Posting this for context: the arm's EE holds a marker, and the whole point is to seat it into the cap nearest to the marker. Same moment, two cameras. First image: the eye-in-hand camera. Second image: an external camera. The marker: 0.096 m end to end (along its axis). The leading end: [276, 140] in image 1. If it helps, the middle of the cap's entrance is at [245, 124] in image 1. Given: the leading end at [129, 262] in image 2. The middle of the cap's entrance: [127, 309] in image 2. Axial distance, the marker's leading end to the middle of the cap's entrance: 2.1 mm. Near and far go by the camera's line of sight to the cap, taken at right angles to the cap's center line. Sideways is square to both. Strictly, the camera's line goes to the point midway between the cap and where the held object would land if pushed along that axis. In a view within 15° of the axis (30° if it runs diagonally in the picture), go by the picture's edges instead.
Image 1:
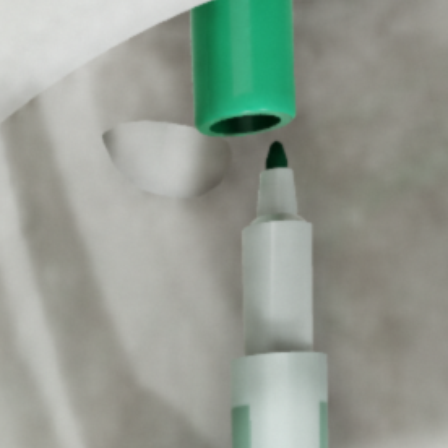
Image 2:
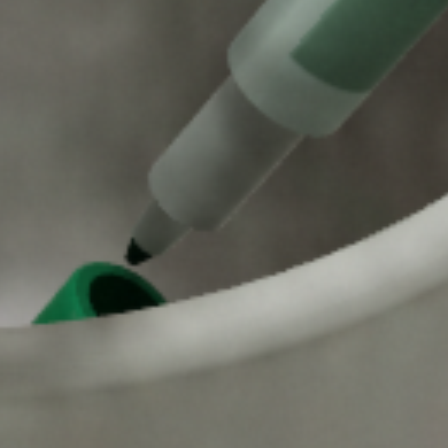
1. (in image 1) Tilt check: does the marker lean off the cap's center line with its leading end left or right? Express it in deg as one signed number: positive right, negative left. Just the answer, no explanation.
1
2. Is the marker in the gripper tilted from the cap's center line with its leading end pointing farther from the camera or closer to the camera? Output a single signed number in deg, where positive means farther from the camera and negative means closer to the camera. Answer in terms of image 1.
1
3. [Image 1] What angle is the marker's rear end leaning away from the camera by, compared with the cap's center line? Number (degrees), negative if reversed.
-1
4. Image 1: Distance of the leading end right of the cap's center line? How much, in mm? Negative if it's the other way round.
3.1
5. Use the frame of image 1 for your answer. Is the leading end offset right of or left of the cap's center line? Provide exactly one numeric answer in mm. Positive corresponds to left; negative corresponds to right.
-3.1
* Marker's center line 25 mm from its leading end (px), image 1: [278, 392]
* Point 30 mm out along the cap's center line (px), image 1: [255, 424]
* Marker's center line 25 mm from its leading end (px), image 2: [313, 52]
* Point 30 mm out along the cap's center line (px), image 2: [355, 51]
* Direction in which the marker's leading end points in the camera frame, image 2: [-0.45, 0.62, 0.64]
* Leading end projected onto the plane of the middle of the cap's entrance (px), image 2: [115, 279]
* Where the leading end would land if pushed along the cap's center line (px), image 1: [275, 119]
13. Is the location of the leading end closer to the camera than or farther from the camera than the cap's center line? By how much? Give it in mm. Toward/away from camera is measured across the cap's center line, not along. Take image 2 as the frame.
Farther, 2.1 mm
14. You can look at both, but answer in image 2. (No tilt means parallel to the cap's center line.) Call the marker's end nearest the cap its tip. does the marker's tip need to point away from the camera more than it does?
no
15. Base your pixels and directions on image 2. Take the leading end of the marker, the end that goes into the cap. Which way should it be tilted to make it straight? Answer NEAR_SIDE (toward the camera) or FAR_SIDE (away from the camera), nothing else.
NEAR_SIDE
